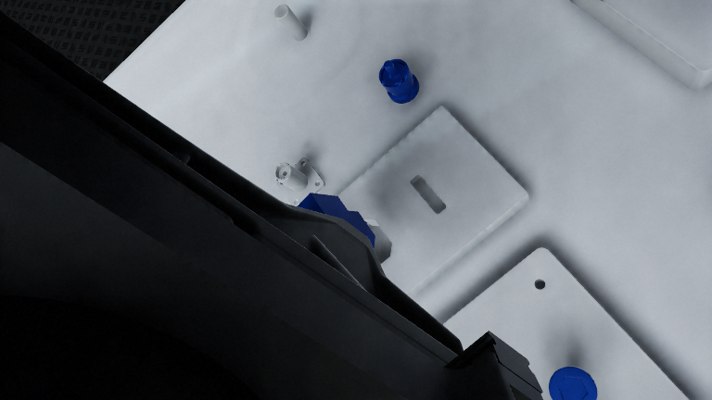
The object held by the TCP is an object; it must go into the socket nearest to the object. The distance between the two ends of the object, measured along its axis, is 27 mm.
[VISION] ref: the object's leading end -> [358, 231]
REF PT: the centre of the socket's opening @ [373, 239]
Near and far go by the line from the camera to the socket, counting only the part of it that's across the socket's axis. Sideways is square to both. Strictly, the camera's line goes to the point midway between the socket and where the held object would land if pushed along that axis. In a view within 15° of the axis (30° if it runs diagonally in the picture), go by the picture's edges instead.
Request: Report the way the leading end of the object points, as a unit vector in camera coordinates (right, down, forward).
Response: [0.51, 0.06, 0.86]
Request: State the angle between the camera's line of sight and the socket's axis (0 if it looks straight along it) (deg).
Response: 24
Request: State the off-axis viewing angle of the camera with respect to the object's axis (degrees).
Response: 30
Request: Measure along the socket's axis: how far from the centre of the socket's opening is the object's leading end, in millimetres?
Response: 15 mm
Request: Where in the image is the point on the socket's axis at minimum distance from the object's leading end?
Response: [358, 231]
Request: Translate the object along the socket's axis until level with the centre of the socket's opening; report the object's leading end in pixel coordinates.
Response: [372, 239]
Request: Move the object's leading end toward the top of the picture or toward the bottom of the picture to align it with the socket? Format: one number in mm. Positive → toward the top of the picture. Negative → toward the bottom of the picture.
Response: 0
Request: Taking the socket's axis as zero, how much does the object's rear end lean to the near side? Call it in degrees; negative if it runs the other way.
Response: -2
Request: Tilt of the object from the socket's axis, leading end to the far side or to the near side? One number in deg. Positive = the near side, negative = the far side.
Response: 2
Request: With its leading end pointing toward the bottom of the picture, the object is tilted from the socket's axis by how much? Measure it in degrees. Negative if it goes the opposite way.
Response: -14
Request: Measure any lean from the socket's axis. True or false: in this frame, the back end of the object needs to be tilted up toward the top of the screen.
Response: True
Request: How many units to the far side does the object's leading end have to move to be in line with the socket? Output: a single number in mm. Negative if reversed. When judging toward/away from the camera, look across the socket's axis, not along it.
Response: 0
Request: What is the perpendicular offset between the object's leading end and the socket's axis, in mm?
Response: 0
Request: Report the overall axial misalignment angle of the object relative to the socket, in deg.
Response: 14
